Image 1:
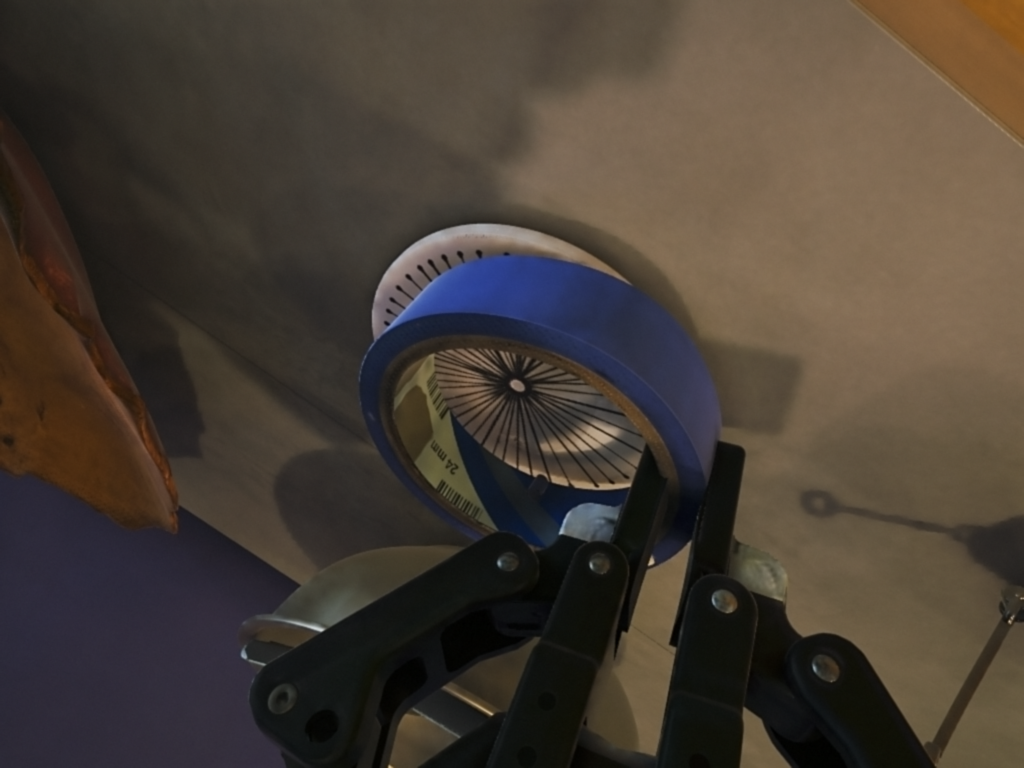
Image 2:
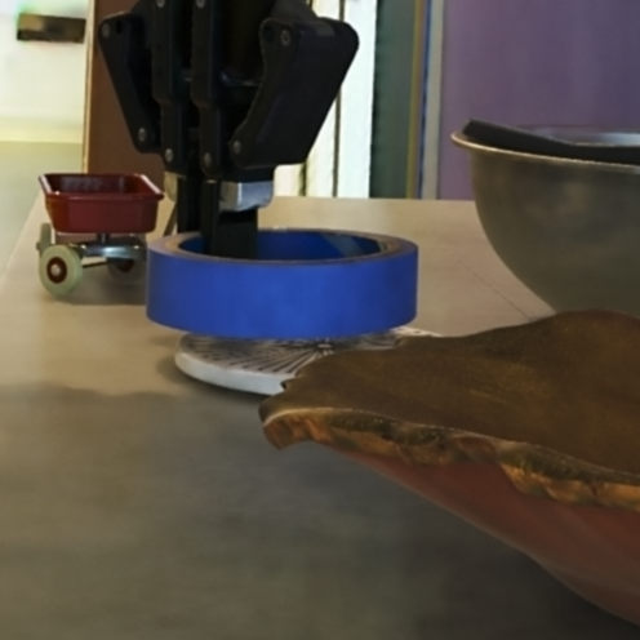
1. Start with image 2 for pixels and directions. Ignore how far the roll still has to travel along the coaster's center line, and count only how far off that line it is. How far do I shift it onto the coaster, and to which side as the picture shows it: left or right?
15.6 mm to the right

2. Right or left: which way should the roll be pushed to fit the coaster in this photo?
It should be pushed to the right.

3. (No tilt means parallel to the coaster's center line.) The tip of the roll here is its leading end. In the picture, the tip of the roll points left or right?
right

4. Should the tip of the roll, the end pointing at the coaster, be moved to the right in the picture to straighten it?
No

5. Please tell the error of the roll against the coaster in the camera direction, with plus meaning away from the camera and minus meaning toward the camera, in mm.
+7.5 mm
